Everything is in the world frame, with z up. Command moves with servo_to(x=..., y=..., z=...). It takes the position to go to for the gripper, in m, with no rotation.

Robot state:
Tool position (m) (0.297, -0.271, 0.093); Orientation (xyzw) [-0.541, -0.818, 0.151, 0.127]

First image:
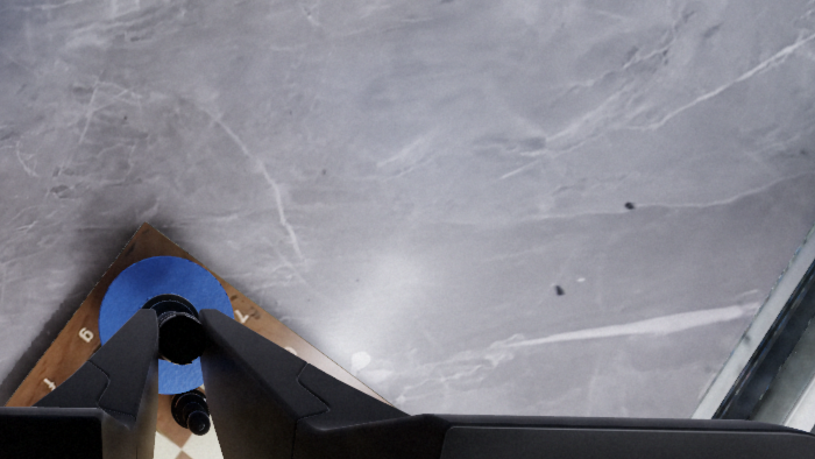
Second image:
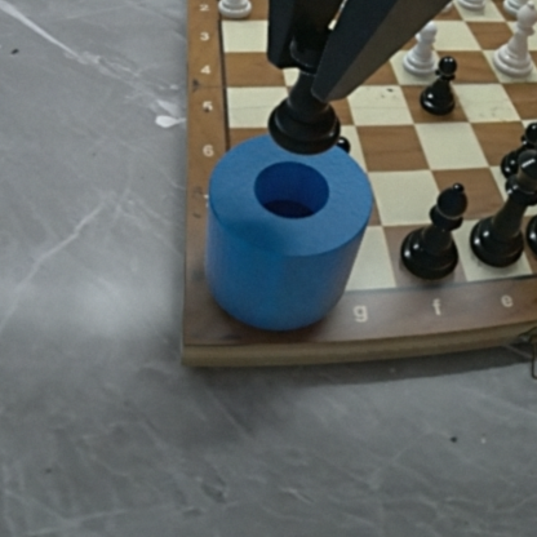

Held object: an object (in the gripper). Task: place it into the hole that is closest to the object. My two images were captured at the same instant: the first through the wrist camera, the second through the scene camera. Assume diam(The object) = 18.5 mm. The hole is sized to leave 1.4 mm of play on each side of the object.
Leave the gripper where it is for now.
servo_to(x=0.297, y=-0.271, z=0.093)
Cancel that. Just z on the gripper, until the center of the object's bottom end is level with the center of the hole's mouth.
servo_to(x=0.297, y=-0.271, z=0.068)
